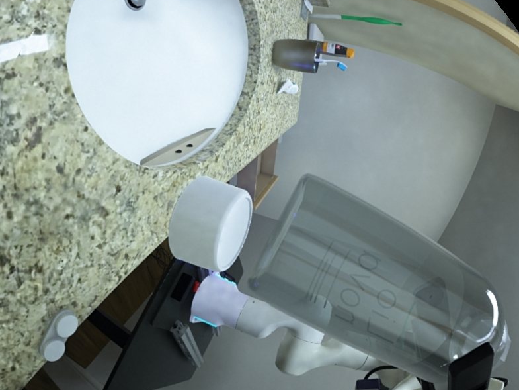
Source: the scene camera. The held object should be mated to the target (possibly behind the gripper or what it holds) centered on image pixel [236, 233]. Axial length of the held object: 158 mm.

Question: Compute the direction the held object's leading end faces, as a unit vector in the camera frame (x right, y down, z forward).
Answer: [-0.86, -0.46, 0.22]

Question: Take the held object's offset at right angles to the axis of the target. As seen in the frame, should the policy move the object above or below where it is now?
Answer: Below

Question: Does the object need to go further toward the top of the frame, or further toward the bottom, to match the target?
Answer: Further toward the bottom

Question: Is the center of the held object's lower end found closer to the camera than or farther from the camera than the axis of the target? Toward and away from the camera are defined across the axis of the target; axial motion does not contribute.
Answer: Farther

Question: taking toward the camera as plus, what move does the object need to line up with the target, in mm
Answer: +10.2 mm

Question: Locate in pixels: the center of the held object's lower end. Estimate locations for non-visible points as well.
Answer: (276, 230)

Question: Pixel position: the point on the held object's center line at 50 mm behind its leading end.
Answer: (375, 283)

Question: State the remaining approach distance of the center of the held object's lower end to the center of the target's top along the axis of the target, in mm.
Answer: 12.8 mm

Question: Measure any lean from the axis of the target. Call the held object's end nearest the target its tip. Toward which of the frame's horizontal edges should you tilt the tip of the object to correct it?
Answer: Toward the bottom edge

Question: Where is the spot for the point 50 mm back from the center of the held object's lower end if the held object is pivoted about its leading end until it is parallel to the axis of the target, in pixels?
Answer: (386, 267)

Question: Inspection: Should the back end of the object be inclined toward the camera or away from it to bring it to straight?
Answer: The back end should be inclined 6° toward the camera.

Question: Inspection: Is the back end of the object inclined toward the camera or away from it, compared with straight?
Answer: The back end is inclined 6° away from the camera.
